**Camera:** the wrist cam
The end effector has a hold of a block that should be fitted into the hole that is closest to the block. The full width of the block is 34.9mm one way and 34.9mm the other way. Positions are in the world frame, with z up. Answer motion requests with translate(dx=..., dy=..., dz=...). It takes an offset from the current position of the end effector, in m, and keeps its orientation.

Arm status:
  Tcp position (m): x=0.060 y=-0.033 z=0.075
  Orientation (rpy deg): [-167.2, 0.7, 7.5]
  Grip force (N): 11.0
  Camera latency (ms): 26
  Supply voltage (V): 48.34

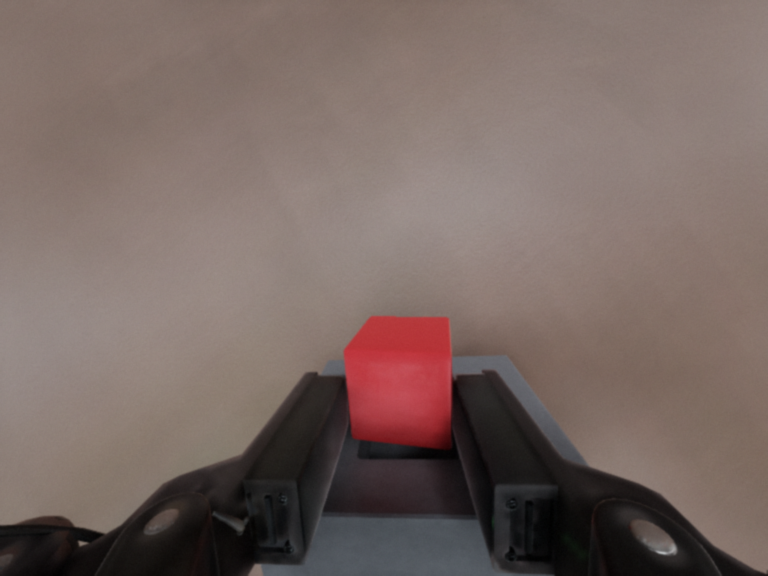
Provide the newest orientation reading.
[-167.2, 0.7, 7.5]
